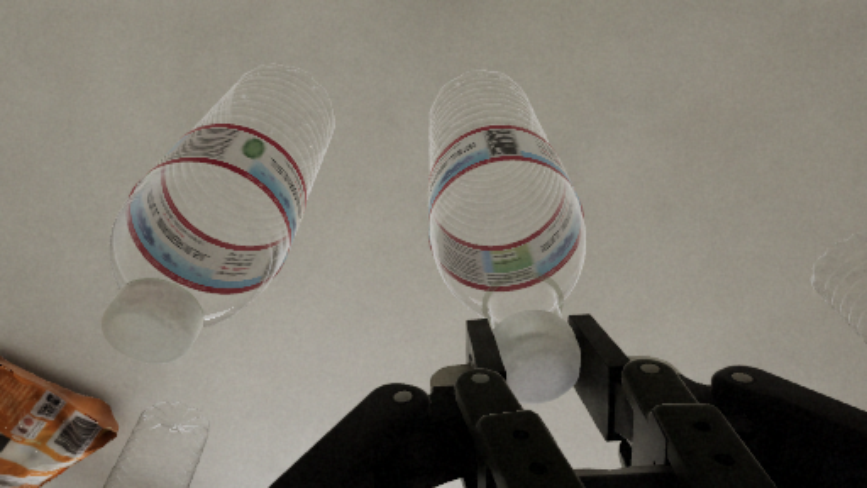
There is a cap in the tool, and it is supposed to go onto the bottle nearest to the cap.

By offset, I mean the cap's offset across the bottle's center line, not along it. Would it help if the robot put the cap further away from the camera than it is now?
No
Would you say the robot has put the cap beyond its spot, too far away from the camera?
Yes
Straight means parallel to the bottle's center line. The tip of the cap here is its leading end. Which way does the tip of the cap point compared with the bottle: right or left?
Left
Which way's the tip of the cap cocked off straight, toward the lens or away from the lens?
Away
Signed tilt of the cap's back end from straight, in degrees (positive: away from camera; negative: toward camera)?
-8°
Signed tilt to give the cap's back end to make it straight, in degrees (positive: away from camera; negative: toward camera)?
+8°
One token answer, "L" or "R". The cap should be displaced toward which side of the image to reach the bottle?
R
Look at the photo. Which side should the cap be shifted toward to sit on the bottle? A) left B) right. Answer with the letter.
B
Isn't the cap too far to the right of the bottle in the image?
No
